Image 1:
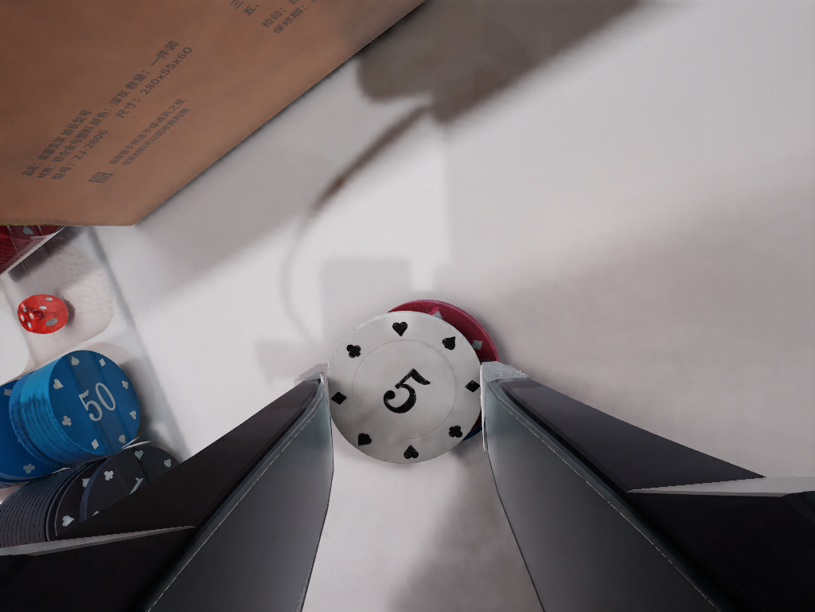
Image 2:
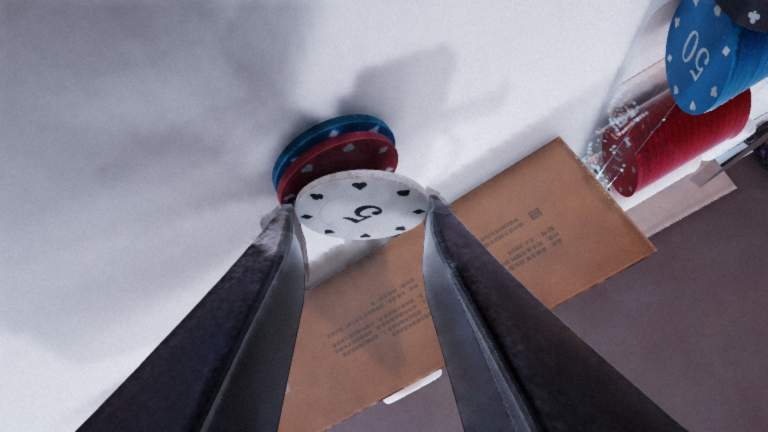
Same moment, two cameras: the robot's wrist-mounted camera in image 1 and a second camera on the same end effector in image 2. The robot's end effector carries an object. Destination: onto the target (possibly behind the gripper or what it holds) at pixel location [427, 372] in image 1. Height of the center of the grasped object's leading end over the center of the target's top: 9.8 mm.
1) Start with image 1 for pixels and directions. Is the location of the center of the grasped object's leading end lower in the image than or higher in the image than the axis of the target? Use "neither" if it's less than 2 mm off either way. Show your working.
Leading end at (405, 386), target at (427, 372)
Gap along the axis ≈ 9.8 mm
Pushed straight on, it lands at (418, 373)
Its miss has a component of 2.6 px down in the image
Scale that way ≈ 3.51 px/mm
Offset = 2.6 / 3.51 = 0.7 mm
Answer: neither

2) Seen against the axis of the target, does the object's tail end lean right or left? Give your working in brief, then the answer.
Leading end at (405, 386)
10 mm back along its center line: (405, 403)
If it were straight, that would be at (388, 402)
The difference has a component of 16.3 px right
At about 4.09 px/mm, that's 16.3 / 4.09 = 4.0 mm
Its tail end leans asin(4.0 / 10) = 24° that way, so its leading end points left
Answer: Right

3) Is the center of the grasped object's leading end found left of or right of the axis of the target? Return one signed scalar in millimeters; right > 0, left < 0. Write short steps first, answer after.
Leading end at (405, 386), target at (427, 372)
Gap along the axis ≈ 9.8 mm
Pushed straight on, it lands at (418, 373)
Its miss has a component of 8.4 px left
Scale that way ≈ 3.51 px/mm
Offset = 8.4 / 3.51 = 2.4 mm
Answer: -2.4

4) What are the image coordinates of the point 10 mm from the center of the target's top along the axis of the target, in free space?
(413, 385)

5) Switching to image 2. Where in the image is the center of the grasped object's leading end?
(363, 205)

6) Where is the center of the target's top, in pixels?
(342, 183)

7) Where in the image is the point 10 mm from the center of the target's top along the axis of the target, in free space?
(355, 210)

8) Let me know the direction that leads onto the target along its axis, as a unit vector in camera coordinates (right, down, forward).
[-0.44, -0.81, 0.38]

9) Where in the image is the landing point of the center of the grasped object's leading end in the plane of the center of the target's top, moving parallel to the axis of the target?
(349, 179)

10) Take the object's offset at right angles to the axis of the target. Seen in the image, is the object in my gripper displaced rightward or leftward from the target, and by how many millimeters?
Rightward, 2.5 mm

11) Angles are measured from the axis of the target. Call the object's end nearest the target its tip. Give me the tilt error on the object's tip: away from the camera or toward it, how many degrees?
Away from the camera, 5°
